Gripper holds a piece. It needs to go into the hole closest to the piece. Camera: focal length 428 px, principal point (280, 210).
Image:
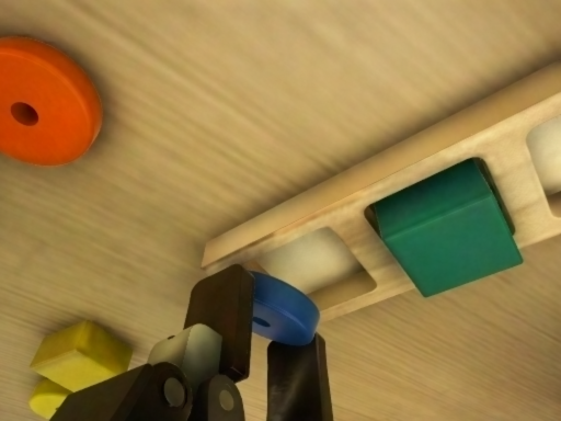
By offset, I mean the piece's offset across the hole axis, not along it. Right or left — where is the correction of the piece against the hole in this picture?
Right

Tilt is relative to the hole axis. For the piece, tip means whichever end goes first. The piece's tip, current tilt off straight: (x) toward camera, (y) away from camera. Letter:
x

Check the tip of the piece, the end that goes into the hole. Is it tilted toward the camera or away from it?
Toward the camera

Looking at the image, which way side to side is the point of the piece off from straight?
Right

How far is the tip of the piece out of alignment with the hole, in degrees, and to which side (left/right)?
21.3 degrees, right

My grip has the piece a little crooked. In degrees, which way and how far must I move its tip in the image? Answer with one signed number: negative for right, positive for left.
21.3°
